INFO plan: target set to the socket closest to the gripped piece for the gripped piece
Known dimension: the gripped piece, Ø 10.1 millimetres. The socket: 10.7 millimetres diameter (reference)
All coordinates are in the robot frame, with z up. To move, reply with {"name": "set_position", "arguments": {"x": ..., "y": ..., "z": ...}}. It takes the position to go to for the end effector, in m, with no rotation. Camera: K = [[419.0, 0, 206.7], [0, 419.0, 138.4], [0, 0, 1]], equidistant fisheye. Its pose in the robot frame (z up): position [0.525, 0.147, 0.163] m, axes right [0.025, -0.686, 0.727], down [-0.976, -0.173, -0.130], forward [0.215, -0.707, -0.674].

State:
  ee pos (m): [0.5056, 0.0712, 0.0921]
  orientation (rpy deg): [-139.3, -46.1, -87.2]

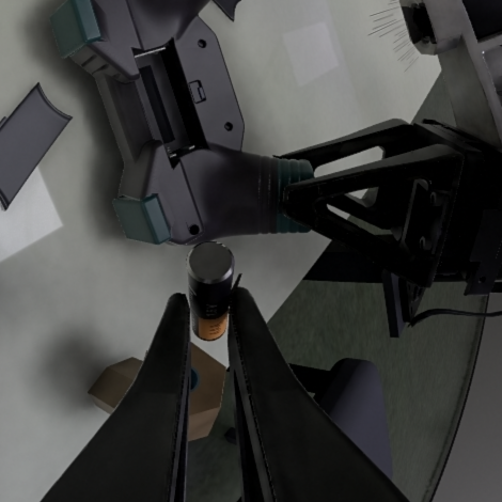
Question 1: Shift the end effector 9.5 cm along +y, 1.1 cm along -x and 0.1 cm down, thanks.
{"name": "set_position", "arguments": {"x": 0.4946, "y": 0.1662, "z": 0.0911}}
